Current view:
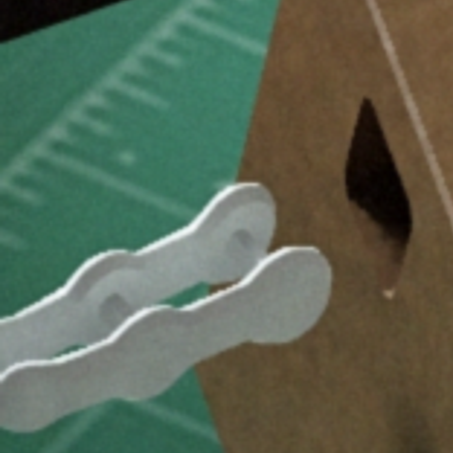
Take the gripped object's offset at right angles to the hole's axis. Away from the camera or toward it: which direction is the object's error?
Away from the camera.
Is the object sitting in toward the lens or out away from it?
out
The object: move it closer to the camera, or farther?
Closer
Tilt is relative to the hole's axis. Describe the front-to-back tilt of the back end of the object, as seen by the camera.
Leaning toward the camera
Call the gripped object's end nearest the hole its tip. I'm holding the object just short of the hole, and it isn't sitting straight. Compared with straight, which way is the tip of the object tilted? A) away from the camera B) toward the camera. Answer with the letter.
A
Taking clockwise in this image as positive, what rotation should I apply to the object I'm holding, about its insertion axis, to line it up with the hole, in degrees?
+11°
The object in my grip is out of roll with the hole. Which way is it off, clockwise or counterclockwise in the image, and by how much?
Counterclockwise, by 11°.
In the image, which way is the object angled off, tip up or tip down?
Tip up
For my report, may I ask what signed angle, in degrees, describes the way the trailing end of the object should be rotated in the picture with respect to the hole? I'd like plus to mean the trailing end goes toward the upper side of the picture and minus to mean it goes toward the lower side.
+11°
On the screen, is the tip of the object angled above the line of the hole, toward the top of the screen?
Yes
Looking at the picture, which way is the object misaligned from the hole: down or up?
Down
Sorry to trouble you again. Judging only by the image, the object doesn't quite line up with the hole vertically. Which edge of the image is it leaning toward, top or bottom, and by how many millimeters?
Bottom, 2.7 mm
